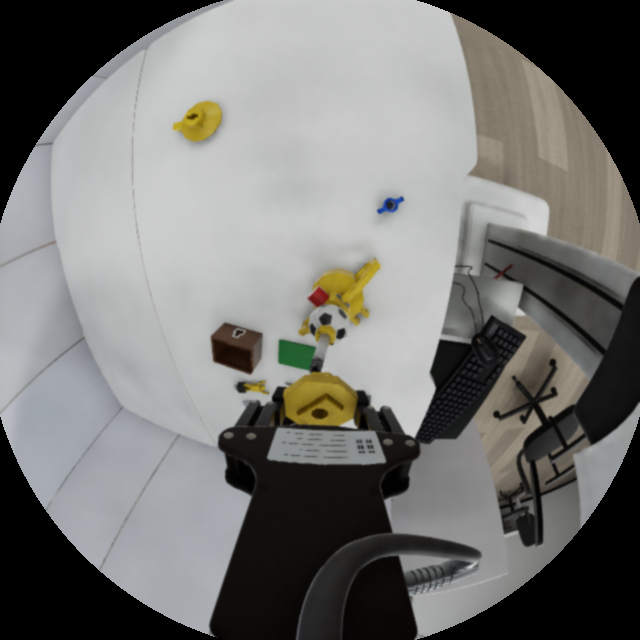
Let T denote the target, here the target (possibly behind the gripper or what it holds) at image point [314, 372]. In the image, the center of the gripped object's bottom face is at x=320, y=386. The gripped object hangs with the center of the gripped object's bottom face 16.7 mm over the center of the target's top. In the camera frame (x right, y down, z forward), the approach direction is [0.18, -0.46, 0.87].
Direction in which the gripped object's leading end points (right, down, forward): [0.02, -0.46, 0.89]
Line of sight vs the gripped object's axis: 44°
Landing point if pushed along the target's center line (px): x=324, y=371

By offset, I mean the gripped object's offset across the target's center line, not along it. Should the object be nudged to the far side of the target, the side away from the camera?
Yes

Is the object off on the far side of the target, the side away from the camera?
No

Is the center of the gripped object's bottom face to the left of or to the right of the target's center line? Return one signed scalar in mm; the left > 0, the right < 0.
-7.3

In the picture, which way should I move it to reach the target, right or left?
left

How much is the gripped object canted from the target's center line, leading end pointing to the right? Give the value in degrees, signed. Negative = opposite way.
-9

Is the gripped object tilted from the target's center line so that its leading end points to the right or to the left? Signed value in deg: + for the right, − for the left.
-9
